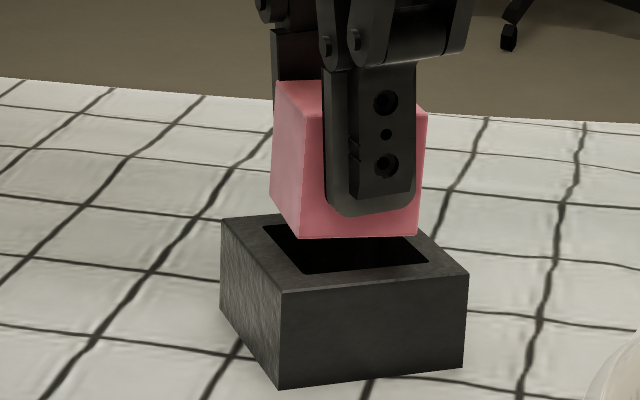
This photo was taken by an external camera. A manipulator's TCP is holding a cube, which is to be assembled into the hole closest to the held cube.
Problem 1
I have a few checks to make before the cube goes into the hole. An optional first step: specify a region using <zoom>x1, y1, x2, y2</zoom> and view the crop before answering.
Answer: <zoom>190, 80, 510, 400</zoom>
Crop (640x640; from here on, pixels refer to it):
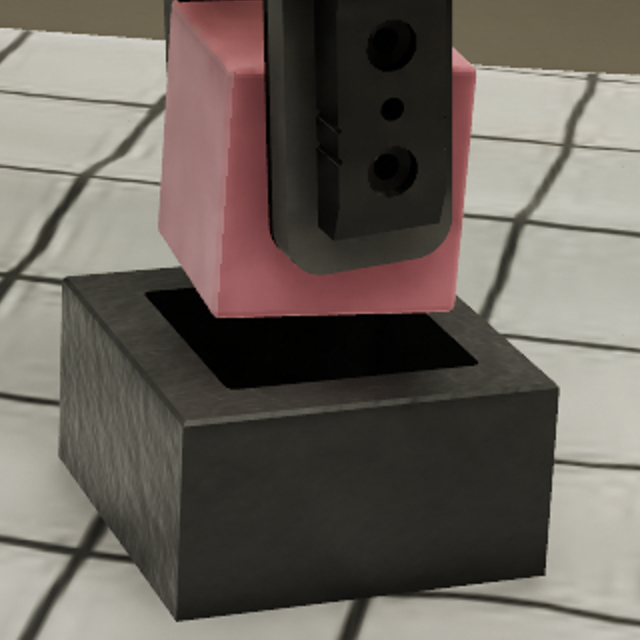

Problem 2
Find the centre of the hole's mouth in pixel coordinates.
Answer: (307, 327)

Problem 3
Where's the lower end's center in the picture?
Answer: (302, 271)

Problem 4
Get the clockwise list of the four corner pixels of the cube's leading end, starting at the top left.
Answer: (155, 231), (383, 227), (456, 314), (212, 320)

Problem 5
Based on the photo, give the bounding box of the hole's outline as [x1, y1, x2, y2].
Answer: [141, 270, 482, 390]

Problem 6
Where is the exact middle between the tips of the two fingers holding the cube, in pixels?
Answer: (305, 158)

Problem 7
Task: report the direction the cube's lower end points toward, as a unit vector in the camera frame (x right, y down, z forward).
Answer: [-0.07, 0.94, 0.33]

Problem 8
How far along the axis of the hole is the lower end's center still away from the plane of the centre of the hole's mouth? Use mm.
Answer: 9.5 mm

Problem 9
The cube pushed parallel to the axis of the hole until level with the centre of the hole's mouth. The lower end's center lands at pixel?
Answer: (298, 339)

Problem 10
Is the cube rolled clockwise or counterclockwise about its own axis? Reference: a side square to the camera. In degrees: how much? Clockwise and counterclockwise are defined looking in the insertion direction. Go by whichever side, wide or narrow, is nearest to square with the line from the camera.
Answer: counterclockwise, 17 degrees

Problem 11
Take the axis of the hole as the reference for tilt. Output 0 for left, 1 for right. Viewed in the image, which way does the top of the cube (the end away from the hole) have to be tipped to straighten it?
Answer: 0

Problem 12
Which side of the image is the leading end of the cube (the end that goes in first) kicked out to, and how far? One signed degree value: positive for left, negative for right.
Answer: 2°

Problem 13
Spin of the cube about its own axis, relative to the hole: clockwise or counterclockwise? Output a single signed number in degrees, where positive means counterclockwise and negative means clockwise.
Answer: -5

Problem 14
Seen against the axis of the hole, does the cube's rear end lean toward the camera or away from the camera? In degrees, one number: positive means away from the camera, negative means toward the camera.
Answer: 0

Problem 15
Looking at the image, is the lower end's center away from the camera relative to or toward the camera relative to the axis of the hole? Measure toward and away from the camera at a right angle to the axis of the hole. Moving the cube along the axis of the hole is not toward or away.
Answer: toward

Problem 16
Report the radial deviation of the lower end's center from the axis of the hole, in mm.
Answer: 4.7 mm
